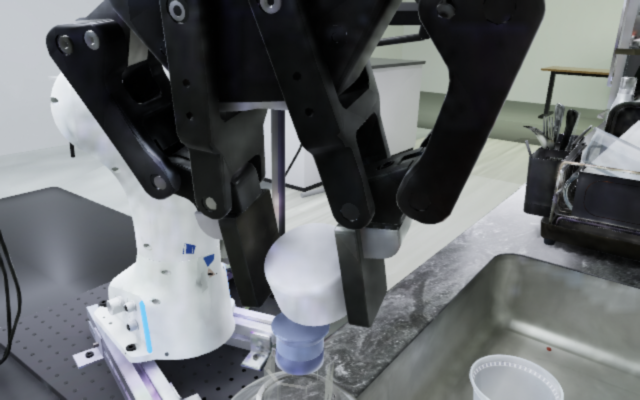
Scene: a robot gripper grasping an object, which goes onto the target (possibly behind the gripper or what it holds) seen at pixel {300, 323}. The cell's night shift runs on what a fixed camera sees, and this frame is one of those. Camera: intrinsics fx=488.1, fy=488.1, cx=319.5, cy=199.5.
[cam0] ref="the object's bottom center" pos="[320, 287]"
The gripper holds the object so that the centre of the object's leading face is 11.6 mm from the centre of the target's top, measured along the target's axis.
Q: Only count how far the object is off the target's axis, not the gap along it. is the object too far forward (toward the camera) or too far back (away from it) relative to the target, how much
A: too far back, 5 mm
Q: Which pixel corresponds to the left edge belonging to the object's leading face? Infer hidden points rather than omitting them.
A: [276, 293]
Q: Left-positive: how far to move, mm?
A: 7 mm
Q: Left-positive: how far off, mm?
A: -7 mm
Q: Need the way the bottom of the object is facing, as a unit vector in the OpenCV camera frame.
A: [0.22, 0.72, 0.66]
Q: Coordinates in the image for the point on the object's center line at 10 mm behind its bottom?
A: [313, 269]
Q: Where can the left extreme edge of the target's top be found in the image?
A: [270, 323]
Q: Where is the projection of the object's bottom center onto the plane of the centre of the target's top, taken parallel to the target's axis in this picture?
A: [319, 315]
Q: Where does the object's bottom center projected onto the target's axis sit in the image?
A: [300, 294]
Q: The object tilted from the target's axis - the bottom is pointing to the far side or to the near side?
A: far side
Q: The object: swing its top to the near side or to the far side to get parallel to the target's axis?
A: far side
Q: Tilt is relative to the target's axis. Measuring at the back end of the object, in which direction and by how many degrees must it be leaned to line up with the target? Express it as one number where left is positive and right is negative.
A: -14°
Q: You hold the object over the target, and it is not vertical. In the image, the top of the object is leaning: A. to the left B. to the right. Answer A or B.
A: A
